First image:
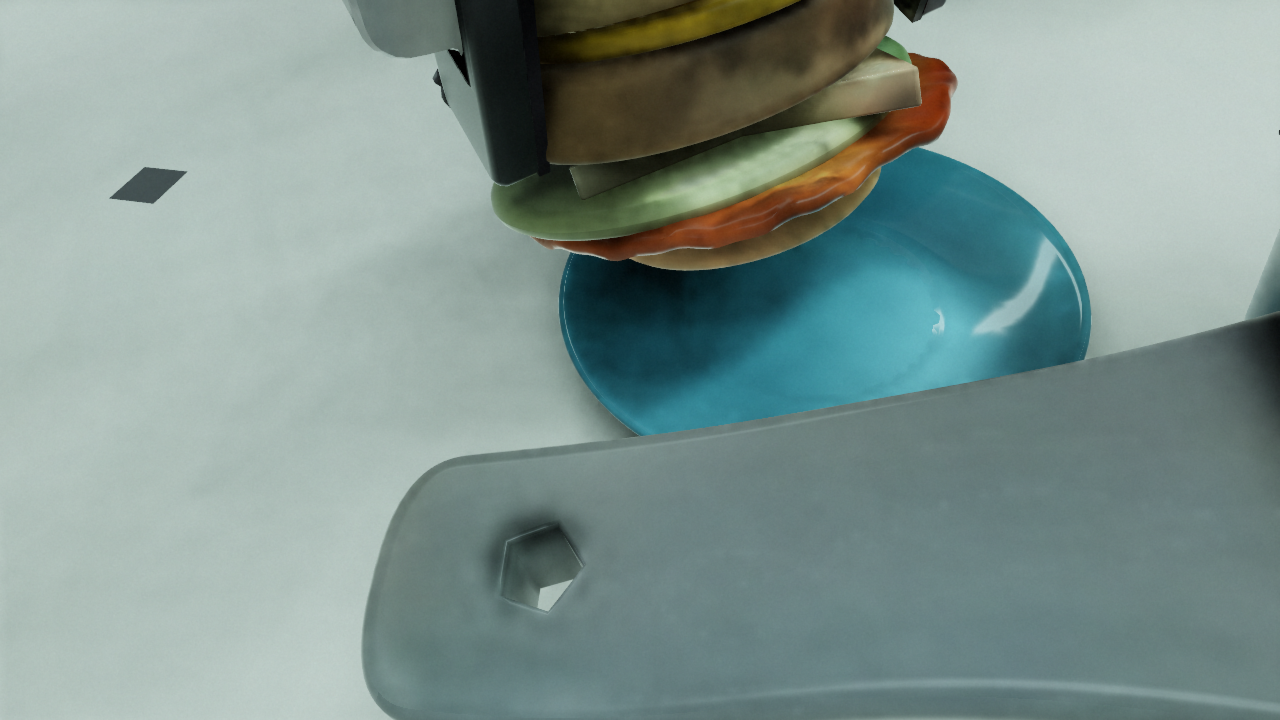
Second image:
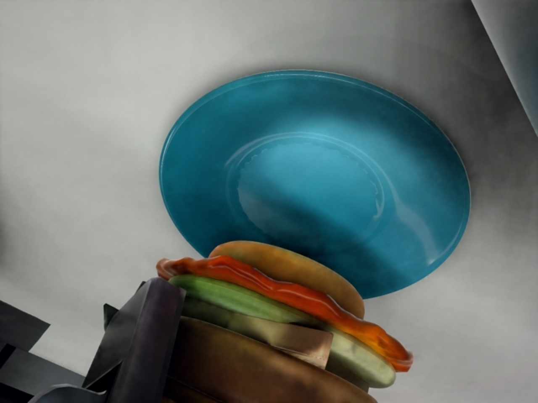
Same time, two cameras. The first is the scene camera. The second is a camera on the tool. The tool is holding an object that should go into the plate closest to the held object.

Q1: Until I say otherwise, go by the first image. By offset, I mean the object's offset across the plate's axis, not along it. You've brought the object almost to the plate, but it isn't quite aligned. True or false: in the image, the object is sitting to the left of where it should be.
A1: True

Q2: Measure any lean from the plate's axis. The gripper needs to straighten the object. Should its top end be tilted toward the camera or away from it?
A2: toward

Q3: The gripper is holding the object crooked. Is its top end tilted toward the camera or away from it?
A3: away

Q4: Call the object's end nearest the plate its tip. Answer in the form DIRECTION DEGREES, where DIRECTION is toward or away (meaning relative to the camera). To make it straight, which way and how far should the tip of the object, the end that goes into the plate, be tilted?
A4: away 11

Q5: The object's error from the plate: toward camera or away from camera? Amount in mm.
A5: Away from camera, 3.7 mm.

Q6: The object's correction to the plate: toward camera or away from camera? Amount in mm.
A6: Toward camera, 3.7 mm.

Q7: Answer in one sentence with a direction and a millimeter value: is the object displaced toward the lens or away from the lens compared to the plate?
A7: It is displaced 3.7 mm away from the lens.

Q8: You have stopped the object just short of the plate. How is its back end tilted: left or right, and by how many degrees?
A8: Left, 13°

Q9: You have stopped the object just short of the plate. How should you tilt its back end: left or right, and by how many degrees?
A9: Right, 13°

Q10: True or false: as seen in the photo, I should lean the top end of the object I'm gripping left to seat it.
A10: False
